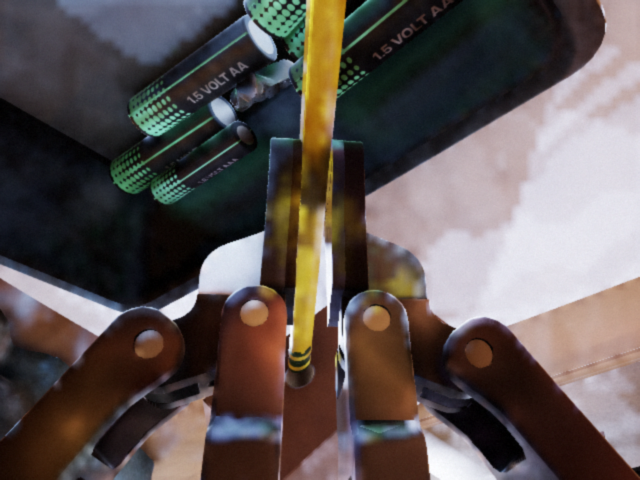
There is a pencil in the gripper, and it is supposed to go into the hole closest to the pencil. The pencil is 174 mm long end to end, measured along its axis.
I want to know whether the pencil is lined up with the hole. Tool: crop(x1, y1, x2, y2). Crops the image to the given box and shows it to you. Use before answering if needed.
crop(240, 320, 340, 420)
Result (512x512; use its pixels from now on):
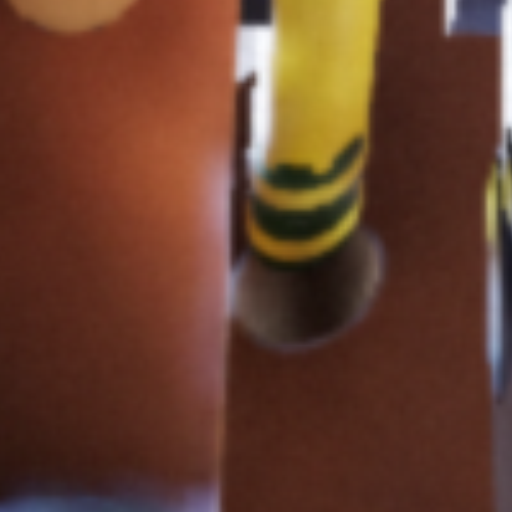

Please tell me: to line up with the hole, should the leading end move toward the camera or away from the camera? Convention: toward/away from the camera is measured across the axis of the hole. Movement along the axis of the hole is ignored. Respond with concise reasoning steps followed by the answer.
Leading end at (306, 235), hole at (307, 280)
Gap along the axis ≈ 2.6 mm
Pushed straight in, it lands at (305, 256)
Its miss has a component of 23.8 px away from the camera
Scale that way ≈ 12.84 px/mm
Offset = 23.8 / 12.84 = 1.9 mm
Answer: Toward

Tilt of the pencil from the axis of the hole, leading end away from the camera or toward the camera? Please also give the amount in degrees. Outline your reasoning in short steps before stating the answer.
Leading end at (306, 235)
20 mm back along its center line: (318, 75)
If it were straight, that would be at (317, 62)
The difference has a component of 11.8 px toward the camera
At about 13.18 px/mm, that's 11.8 / 13.18 = 0.9 mm
Its back end leans asin(0.9 / 20) = 3° that way, so its leading end points away from the camera
Answer: Away, 3°

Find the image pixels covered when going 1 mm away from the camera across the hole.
12.9

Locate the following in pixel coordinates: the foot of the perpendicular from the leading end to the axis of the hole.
(308, 259)

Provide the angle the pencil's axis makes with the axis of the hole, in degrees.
3°
